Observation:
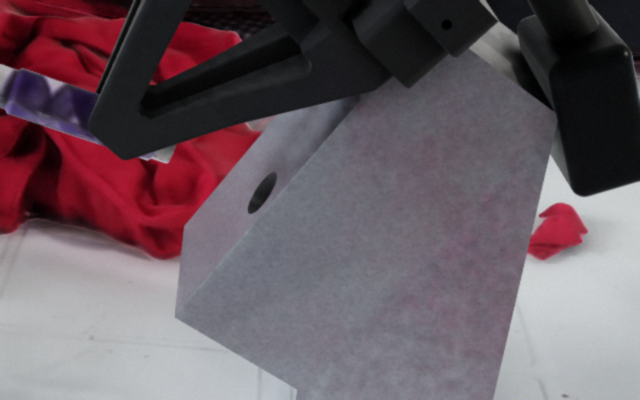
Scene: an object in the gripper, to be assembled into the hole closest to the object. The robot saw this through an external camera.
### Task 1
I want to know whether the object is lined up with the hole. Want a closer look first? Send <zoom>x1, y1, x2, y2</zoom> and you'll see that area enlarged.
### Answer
<zoom>0, 0, 390, 390</zoom>
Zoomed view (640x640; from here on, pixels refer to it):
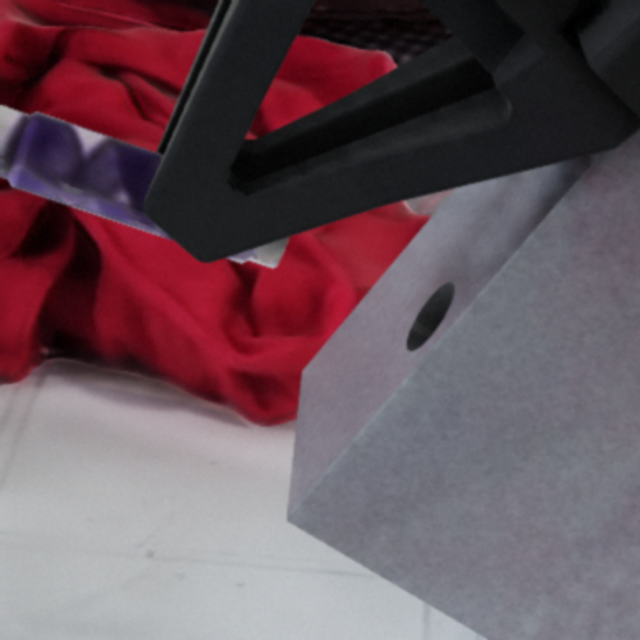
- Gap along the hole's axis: 0.0293 m
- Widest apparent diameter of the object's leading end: 66 px
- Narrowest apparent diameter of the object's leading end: 10 px
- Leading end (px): (284, 237)

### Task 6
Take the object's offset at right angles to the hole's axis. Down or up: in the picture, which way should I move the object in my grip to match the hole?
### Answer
up

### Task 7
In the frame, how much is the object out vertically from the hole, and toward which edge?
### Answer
2.1 mm, toward the bottom edge

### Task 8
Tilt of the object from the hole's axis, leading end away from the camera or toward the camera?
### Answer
Toward
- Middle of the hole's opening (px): (430, 316)
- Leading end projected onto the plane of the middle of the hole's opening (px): (423, 326)
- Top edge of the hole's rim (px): (452, 282)
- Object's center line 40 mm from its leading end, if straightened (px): (82, 107)
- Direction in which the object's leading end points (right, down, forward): [0.91, 0.31, 0.26]

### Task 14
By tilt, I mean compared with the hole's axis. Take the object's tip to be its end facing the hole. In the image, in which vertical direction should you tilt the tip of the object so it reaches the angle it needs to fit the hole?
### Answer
Down
